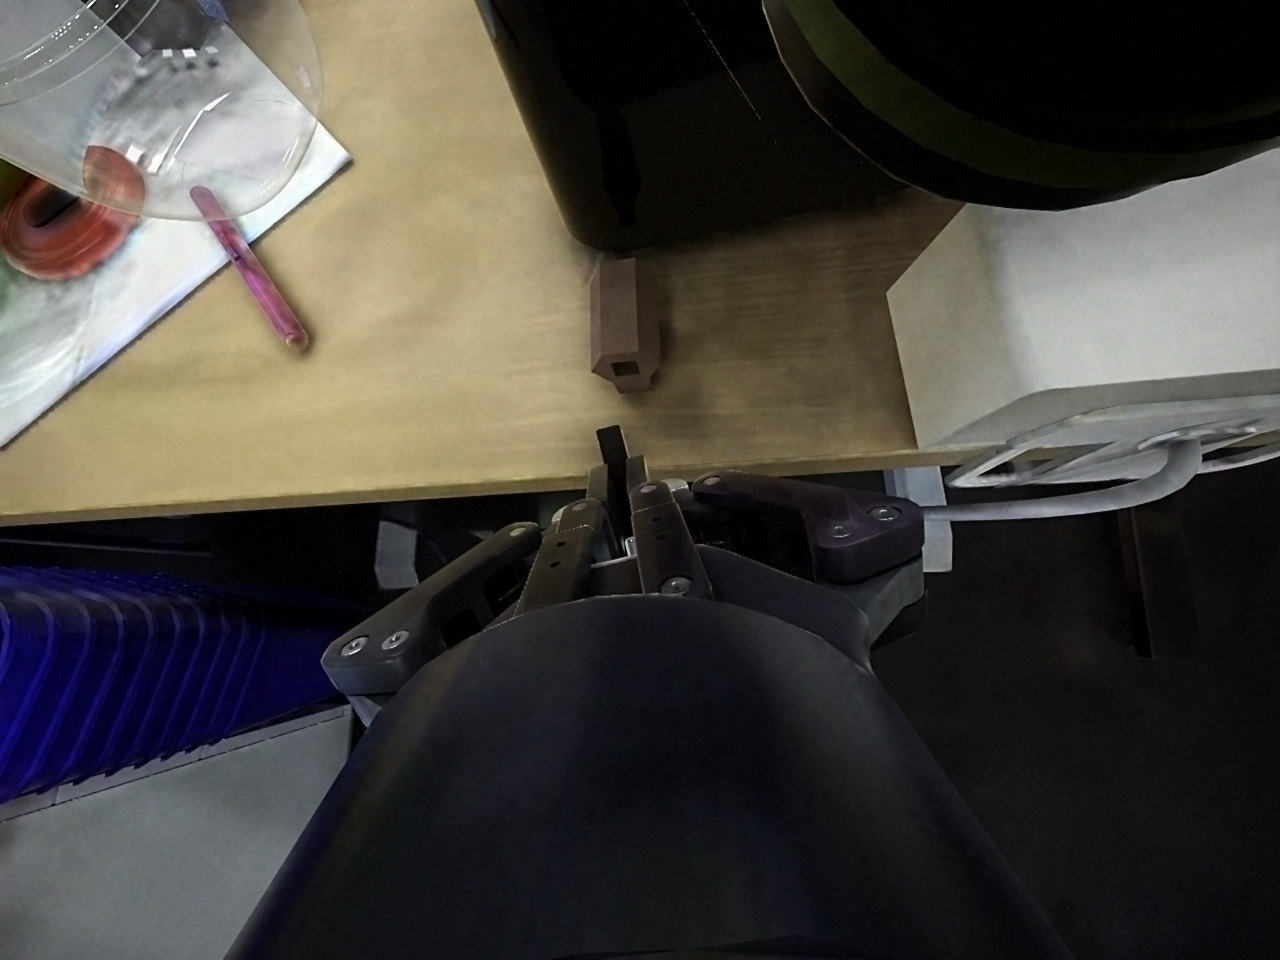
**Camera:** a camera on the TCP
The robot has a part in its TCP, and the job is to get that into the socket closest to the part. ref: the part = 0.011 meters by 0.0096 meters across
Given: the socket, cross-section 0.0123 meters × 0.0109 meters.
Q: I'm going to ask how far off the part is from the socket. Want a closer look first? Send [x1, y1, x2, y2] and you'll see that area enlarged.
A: [440, 280, 690, 530]
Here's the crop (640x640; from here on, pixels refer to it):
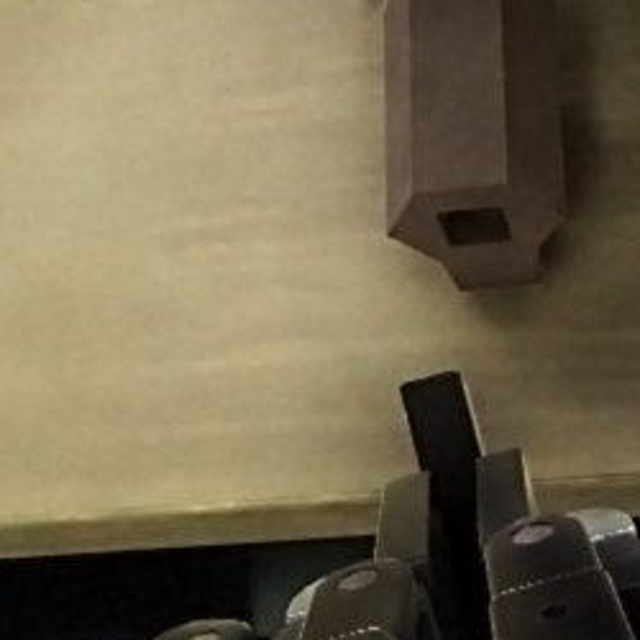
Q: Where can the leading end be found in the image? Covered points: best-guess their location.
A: (432, 383)
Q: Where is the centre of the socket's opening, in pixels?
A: (475, 227)
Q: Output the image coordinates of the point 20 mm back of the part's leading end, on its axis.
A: (464, 507)
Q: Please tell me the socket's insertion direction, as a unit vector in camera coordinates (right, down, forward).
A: [-0.03, -0.97, 0.25]
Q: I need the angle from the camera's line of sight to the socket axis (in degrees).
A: 62
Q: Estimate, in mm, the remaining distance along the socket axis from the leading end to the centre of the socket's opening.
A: 29.6 mm
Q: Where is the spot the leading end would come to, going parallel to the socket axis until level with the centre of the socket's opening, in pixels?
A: (429, 210)
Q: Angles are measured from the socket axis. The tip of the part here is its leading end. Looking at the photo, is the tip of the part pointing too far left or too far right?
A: It's pointing too far left.
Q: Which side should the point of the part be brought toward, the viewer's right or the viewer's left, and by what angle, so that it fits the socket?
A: The viewer's right, 13°
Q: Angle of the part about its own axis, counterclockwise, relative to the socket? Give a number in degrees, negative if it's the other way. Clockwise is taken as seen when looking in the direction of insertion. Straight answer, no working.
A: -3
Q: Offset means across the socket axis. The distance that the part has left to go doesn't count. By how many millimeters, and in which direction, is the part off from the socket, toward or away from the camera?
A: 6.0 mm toward the camera
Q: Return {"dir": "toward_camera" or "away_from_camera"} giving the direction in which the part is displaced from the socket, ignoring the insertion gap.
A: {"dir": "toward_camera"}
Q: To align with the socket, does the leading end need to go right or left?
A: Right
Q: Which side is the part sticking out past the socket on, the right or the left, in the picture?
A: left
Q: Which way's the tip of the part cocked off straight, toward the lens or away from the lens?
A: Toward
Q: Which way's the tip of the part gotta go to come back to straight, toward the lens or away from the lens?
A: Away
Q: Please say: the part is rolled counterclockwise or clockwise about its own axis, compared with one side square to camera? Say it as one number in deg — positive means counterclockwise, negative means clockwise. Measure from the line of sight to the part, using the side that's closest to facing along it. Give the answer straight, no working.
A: 5
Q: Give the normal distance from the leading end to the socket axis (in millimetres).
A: 9.5
